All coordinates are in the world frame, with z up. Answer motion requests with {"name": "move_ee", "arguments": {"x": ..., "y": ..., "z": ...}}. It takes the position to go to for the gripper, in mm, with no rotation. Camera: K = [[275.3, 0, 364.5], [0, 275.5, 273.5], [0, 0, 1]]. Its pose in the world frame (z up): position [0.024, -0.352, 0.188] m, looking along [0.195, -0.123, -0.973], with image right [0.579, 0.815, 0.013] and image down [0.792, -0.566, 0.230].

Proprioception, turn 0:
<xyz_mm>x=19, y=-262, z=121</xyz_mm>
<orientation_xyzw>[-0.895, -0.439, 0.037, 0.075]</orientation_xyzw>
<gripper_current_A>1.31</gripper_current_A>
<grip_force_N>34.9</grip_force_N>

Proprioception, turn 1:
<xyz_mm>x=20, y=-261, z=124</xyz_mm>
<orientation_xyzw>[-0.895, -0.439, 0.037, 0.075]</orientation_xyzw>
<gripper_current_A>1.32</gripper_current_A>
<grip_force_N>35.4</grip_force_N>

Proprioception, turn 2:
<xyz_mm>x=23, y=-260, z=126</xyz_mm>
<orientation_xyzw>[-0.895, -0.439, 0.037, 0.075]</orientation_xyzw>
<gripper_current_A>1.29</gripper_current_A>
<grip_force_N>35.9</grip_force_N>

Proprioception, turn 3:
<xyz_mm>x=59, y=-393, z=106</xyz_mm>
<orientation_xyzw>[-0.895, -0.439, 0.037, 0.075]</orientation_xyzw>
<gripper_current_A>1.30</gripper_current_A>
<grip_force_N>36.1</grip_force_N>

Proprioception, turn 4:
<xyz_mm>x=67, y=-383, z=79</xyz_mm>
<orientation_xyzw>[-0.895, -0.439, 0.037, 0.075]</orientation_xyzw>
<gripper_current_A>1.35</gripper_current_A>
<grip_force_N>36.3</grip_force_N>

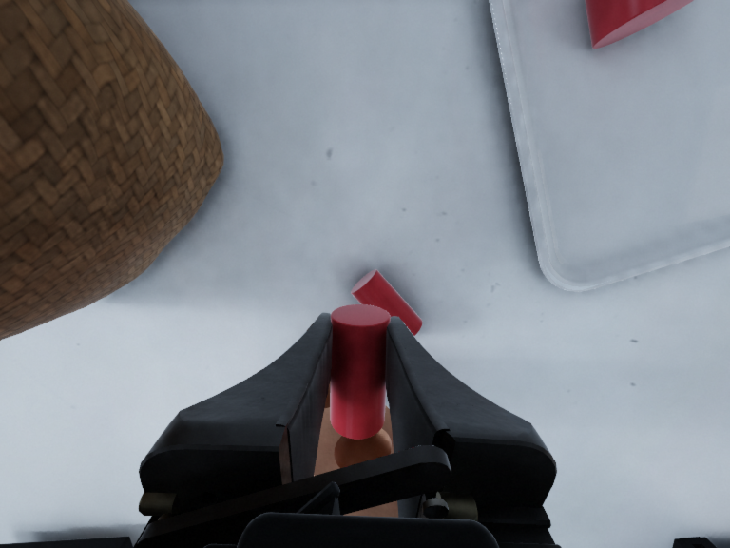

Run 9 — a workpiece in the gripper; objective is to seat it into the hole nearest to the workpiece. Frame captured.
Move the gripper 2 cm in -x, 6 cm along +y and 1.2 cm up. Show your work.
Now at x=67, y=-383, z=79
Move by x=-20, y=60, z=12
x: 67 - 20 = 47
y: -383 + 60 = -323
z: 79 + 12 = 91
So: {"name": "move_ee", "arguments": {"x": 47, "y": -323, "z": 91}}
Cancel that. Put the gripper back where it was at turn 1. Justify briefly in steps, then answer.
Now at x=67, y=-383, z=79
Move by x=-47, y=122, z=45
x: 67 - 47 = 20
y: -383 + 122 = -261
z: 79 + 45 = 124
So: {"name": "move_ee", "arguments": {"x": 20, "y": -261, "z": 124}}
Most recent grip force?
36.3 N
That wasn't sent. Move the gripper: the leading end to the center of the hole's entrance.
{"name": "move_ee", "arguments": {"x": 80, "y": -389, "z": 81}}
